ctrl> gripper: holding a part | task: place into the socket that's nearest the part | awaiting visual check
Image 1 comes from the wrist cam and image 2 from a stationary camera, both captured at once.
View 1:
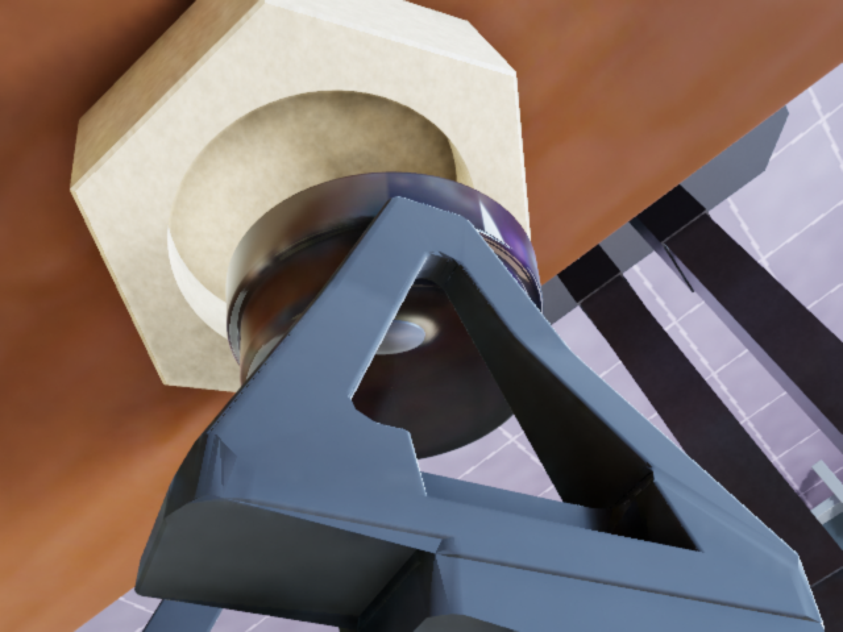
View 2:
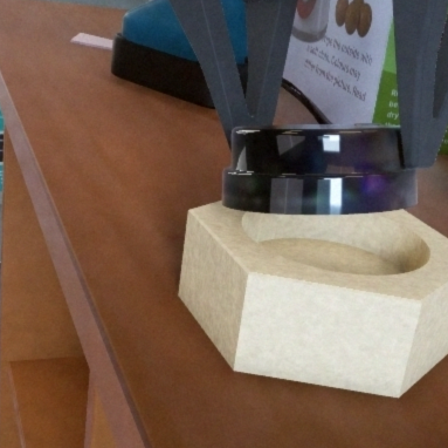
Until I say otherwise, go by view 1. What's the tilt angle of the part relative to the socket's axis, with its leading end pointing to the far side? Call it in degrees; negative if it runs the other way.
-9
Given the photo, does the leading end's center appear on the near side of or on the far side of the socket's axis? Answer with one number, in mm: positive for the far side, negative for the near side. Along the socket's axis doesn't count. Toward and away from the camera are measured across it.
8
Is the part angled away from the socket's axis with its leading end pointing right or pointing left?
Right
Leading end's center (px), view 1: (384, 293)
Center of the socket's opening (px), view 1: (329, 239)
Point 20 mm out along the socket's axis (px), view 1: (347, 293)
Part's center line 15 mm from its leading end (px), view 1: (389, 350)
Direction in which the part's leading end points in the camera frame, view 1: [-0.10, -0.75, 0.65]
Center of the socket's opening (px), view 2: (336, 234)
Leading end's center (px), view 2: (319, 201)
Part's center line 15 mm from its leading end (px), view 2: (319, 154)
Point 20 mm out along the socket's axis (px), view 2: (347, 177)
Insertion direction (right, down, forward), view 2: [-0.17, 0.91, 0.37]
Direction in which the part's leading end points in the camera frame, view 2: [0.00, 0.98, 0.19]
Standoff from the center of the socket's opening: 13 mm
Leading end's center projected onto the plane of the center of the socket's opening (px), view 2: (313, 238)
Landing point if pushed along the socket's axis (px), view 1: (370, 259)
